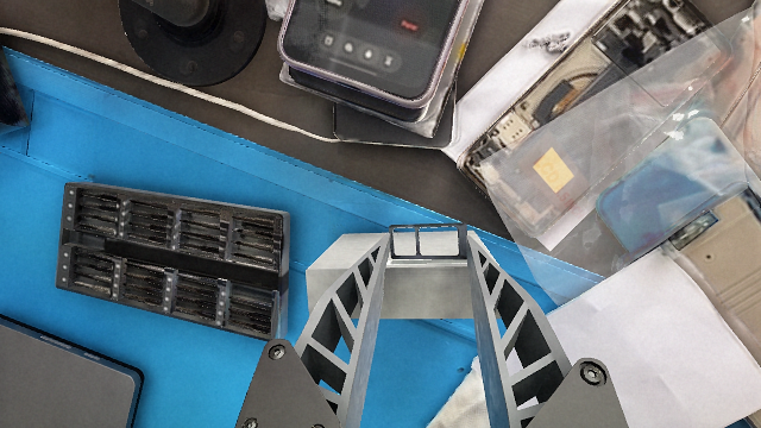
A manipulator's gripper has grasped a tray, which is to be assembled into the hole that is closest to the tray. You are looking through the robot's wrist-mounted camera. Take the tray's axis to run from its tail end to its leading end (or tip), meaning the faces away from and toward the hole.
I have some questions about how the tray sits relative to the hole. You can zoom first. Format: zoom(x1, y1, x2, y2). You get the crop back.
zoom(330, 180, 550, 400)
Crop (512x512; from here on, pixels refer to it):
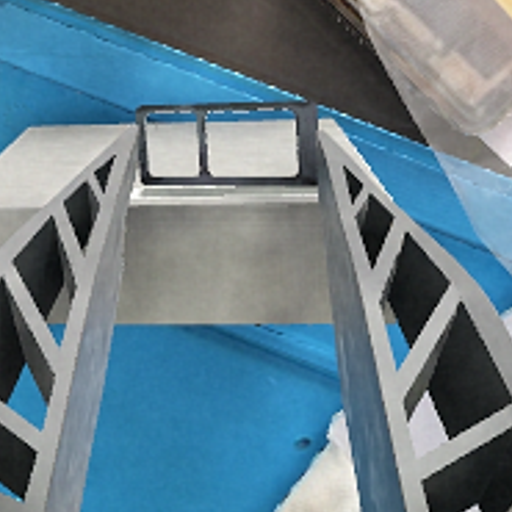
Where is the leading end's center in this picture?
(229, 188)
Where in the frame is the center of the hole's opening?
(231, 191)
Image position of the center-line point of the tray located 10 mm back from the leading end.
(227, 129)
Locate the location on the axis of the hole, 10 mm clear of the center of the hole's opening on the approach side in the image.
(229, 140)
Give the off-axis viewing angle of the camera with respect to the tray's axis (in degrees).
89
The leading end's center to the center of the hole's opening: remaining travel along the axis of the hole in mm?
5.7 mm
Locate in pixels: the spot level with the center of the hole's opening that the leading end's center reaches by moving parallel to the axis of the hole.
(230, 220)
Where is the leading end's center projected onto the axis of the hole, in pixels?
(230, 162)
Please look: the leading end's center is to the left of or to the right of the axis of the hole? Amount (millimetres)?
0.3 mm left
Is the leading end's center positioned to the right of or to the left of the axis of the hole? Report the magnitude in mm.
0.3 mm left
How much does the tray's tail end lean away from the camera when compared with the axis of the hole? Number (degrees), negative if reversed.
14
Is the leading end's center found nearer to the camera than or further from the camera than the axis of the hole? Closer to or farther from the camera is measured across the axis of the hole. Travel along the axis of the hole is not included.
nearer
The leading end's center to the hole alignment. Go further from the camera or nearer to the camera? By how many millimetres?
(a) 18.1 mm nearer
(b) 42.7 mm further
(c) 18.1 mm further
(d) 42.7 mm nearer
c
